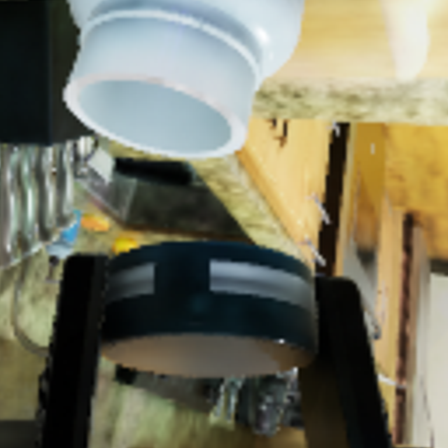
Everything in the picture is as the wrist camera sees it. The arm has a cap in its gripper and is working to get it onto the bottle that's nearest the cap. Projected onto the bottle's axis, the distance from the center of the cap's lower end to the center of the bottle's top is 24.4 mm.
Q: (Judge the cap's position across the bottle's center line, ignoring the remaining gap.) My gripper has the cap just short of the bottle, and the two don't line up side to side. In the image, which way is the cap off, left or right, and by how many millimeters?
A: Right, 16.5 mm
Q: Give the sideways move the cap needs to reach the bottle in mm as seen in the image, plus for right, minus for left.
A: -16.5 mm
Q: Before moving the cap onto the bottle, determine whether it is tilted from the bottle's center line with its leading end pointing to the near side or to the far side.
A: Far side
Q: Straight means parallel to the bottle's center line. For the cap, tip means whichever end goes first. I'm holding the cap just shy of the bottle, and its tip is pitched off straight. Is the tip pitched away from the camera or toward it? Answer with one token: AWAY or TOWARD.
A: AWAY
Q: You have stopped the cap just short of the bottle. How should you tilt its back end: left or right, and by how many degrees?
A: Left, 10.2°
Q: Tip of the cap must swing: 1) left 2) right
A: 2
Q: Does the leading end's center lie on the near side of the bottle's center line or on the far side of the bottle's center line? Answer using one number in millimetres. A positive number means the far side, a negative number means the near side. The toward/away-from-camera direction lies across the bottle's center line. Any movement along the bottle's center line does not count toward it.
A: 7.9
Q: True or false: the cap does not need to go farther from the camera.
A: True
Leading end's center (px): (207, 275)
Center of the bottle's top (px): (154, 119)
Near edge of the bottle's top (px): (158, 77)
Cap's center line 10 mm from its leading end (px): (206, 333)
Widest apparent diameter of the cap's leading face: 210 px
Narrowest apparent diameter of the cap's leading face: 65 px
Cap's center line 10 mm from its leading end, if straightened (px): (195, 333)
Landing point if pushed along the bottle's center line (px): (231, 154)
